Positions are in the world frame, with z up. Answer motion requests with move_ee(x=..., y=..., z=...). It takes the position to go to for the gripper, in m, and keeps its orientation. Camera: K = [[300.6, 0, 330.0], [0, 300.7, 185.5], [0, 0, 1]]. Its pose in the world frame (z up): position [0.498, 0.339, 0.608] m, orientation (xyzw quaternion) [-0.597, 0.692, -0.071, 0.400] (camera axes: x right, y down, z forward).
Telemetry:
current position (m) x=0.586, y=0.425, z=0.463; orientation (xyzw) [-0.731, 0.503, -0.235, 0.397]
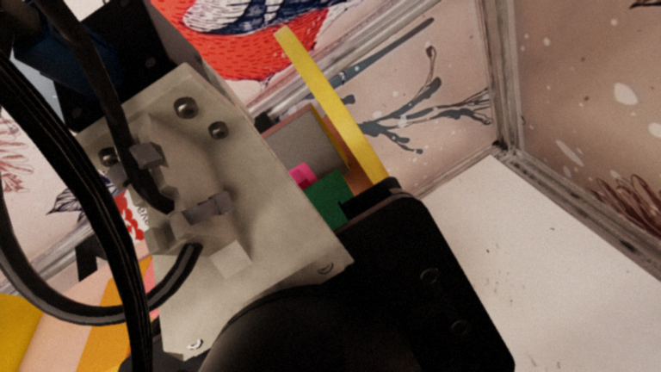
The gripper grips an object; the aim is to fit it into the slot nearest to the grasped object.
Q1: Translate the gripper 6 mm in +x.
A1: move_ee(x=0.592, y=0.425, z=0.463)
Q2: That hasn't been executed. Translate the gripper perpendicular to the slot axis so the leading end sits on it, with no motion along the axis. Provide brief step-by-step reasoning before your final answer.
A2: Now at x=0.586, y=0.425, z=0.463
Move by x=-0.006, y=0.032, z=0.009
x: 0.586 - 0.006 = 0.580
y: 0.425 + 0.032 = 0.457
z: 0.463 + 0.009 = 0.472
Answer: move_ee(x=0.580, y=0.457, z=0.472)
